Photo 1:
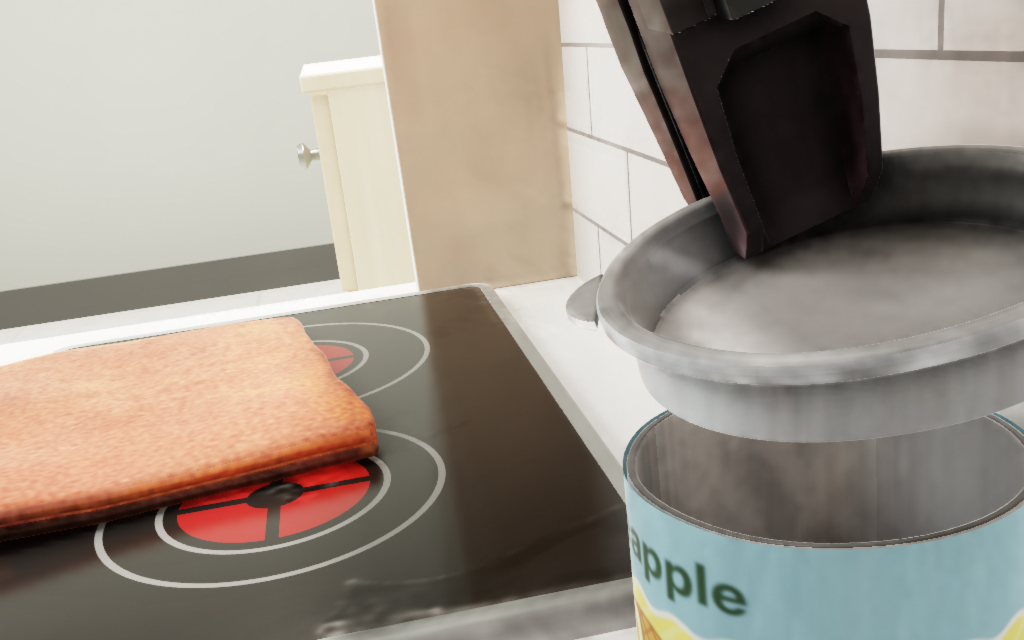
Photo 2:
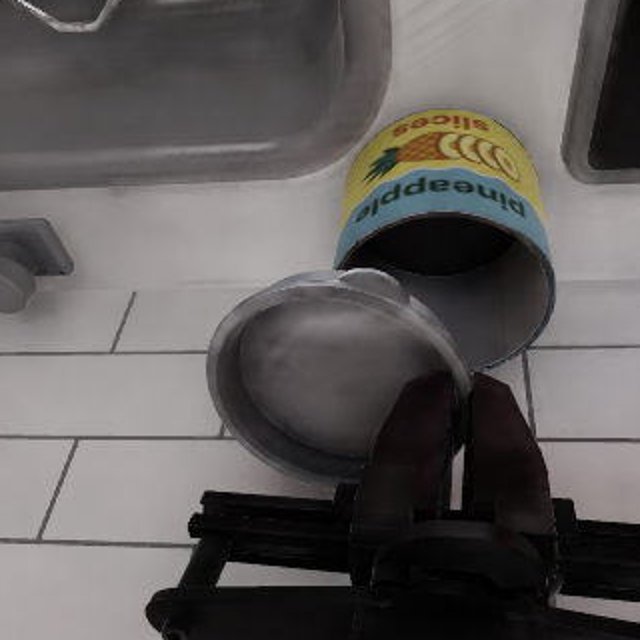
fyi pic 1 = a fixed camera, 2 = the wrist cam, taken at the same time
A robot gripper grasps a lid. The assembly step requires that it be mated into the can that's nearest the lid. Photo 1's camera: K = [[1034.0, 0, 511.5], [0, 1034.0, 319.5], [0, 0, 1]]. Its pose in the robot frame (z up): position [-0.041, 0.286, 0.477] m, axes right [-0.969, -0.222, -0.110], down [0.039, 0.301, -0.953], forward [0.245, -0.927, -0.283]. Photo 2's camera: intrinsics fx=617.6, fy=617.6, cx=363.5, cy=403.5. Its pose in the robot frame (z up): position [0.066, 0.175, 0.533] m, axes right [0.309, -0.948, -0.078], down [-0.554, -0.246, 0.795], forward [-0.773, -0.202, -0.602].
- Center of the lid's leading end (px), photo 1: [860, 320]
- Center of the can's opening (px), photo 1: [822, 450]
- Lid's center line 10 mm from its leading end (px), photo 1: [849, 251]
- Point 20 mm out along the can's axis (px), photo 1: [818, 333]
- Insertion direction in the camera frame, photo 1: [0.11, 0.95, 0.28]
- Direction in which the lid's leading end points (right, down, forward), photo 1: [0.28, 0.88, 0.38]
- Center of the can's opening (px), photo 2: [438, 306]
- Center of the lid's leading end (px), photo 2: [345, 373]
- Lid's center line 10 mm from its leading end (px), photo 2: [337, 399]
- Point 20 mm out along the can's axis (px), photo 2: [438, 359]
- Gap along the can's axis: 29.4 mm
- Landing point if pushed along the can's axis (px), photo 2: [355, 293]
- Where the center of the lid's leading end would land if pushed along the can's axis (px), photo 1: [864, 521]
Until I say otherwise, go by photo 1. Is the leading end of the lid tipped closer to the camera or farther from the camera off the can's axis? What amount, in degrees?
Farther, 9°
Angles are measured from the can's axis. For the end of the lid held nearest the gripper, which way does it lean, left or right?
left
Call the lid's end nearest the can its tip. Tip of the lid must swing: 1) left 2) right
1
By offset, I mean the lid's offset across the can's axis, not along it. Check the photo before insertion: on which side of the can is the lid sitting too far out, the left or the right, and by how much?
The right, 5.8 mm
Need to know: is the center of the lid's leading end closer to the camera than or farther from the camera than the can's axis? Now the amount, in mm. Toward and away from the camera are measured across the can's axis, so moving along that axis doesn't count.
Closer, 23.3 mm
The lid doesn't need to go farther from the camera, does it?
Yes, it does.
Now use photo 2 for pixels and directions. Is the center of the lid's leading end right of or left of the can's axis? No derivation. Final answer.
Left
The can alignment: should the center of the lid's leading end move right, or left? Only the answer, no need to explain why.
Right
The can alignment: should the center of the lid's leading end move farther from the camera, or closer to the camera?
Farther
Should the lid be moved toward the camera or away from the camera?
away from the camera
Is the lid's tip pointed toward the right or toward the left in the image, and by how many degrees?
Toward the right, 6°
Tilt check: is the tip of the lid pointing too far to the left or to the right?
right
